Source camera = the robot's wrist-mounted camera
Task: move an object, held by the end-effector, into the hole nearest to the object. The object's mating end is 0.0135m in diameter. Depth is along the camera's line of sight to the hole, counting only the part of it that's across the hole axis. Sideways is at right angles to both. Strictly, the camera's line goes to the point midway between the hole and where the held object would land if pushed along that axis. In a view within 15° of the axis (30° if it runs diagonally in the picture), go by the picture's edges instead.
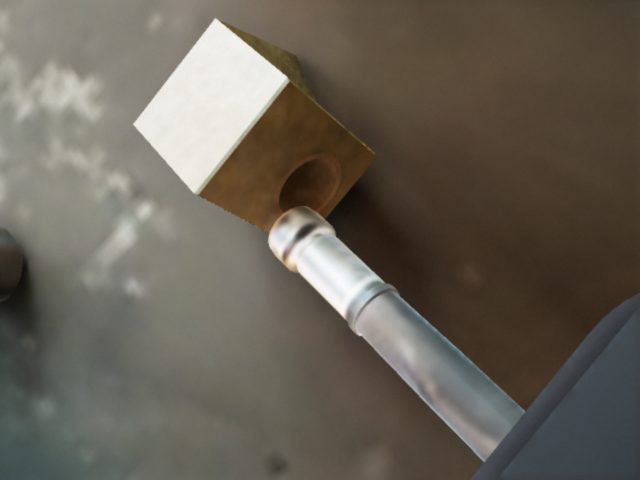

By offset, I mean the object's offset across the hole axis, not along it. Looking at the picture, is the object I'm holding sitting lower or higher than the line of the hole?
lower
